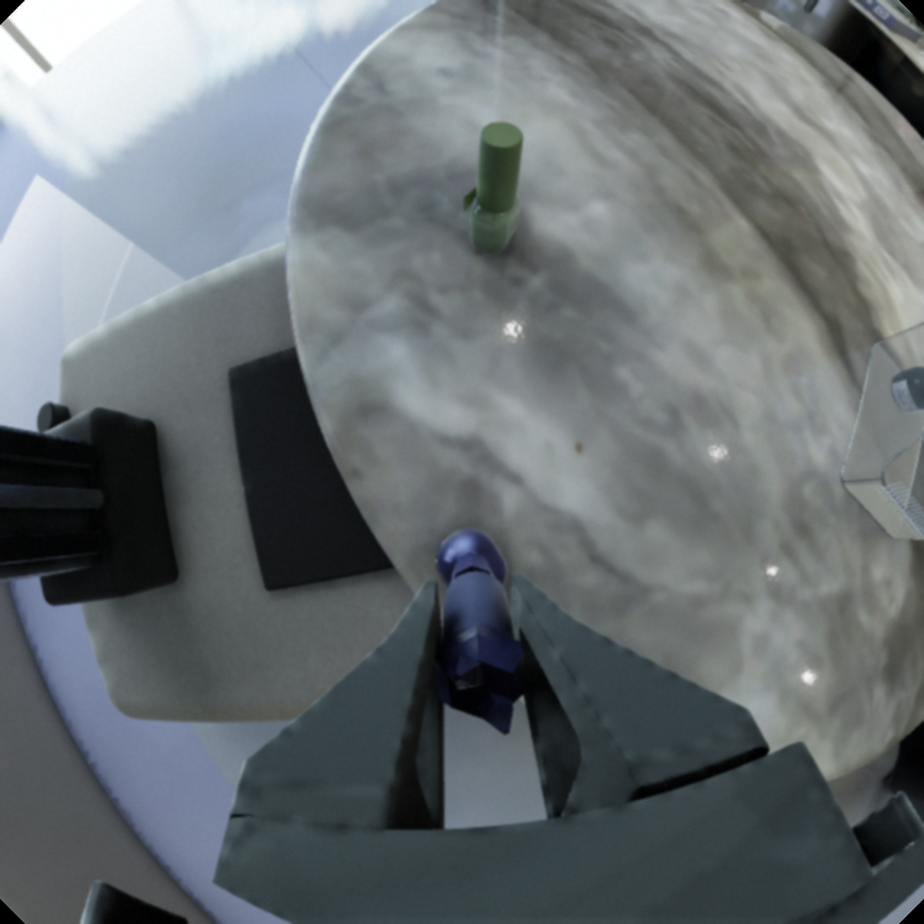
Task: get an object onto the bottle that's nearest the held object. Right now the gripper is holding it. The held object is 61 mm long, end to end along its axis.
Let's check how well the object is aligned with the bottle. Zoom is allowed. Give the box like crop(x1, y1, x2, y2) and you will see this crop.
crop(410, 540, 580, 710)
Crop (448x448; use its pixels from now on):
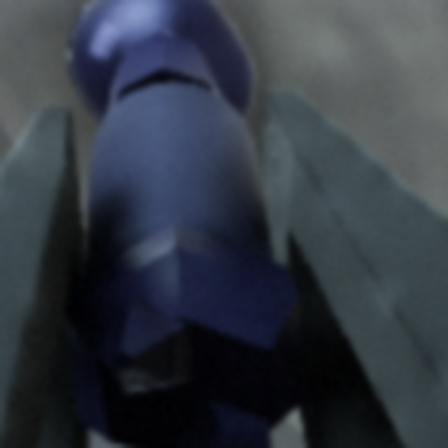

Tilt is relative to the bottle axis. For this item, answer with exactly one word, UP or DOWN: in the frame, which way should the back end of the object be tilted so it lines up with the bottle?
UP

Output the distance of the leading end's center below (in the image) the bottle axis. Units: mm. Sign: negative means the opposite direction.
3.3

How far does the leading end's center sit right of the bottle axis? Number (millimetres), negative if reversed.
0.6

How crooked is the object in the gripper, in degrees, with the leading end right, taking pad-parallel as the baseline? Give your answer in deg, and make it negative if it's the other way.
2
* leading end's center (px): (172, 157)
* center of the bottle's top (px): (167, 129)
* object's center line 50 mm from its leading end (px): (186, 366)
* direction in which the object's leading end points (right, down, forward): [0.01, -0.06, 1.00]
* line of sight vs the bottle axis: 12°

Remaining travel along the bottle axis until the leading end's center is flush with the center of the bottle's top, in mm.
Can't tell exactly from nearly end-on: about 0 to 10 mm. A side view would help.
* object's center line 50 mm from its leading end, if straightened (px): (180, 291)
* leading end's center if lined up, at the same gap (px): (168, 132)
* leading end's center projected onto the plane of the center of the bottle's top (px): (172, 153)
